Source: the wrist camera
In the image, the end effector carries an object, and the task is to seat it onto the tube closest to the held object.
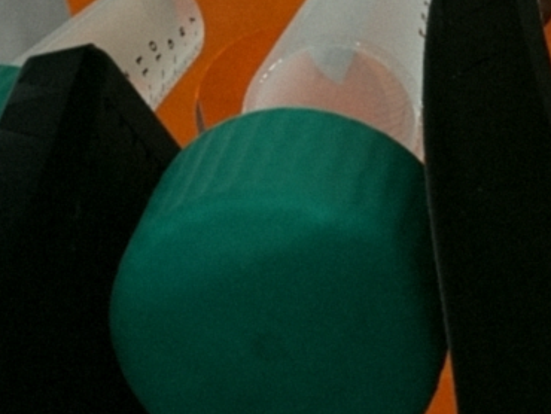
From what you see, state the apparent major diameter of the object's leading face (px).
320

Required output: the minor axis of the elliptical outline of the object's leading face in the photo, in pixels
273

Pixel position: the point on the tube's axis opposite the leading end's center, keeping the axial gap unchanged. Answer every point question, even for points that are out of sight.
[289, 249]

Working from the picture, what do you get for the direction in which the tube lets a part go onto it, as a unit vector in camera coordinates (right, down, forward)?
[0.18, -0.38, 0.91]

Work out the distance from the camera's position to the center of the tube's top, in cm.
9.4 cm

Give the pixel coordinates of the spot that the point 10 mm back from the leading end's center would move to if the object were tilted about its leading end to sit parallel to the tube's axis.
[277, 329]

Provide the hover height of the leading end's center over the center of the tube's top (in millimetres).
24.2

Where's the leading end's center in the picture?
[302, 253]

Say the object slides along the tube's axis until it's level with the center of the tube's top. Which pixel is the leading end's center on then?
[343, 130]

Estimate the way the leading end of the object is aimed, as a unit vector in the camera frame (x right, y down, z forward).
[0.21, -0.43, 0.88]

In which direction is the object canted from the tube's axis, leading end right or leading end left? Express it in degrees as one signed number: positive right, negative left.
1

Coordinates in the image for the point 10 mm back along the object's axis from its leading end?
[272, 337]

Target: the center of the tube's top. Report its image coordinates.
[333, 127]

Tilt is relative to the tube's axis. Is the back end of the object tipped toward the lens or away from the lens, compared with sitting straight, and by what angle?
Away from the lens, 3°

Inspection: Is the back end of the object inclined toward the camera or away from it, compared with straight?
The back end is inclined 3° away from the camera.

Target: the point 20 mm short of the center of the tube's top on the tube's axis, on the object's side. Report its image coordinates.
[298, 223]
